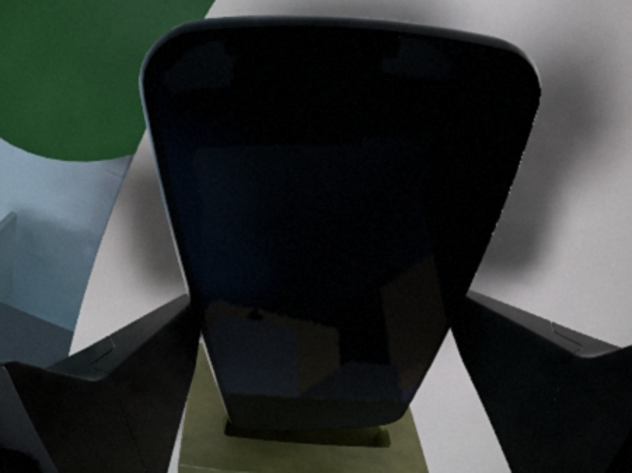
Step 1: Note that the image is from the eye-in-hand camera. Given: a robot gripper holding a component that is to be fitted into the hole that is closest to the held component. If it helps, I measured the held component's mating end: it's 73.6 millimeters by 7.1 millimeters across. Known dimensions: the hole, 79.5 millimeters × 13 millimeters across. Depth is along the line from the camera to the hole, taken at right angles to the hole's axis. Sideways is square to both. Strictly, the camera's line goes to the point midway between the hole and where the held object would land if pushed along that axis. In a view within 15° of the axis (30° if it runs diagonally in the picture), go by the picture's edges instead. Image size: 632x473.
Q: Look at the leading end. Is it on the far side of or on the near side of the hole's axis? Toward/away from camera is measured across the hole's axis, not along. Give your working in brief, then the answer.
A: Leading end at x=317, y=424, hole at x=310, y=432
Gap along the axis ≈ 9.4 mm
Pushed straight in, it lands at x=311, y=435
Its miss has a component of 2.9 px to the near side
Scale that way ≈ 1.76 px/mm
Offset = 2.9 / 1.76 = 1.6 mm
=> Near side

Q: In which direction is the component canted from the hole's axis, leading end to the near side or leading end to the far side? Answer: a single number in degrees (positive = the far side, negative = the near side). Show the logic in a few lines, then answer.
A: If it were straight, the component would be seen about 38° from end-on
It's seen about 23° from end-on
Its back end leans 38 - 23 = 15° to the near side, so its leading end points to the far side
=> 15

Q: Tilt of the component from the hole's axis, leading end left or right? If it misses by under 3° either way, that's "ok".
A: Right

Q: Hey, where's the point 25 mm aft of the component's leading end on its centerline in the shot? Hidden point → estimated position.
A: x=320, y=399

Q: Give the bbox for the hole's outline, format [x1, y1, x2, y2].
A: [222, 411, 392, 447]

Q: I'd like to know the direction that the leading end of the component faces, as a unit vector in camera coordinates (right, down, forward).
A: [-0.01, 0.67, 0.74]

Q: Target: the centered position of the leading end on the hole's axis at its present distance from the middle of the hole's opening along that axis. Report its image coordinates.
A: x=316, y=420

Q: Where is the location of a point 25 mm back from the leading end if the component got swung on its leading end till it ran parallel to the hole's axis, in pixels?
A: x=335, y=389
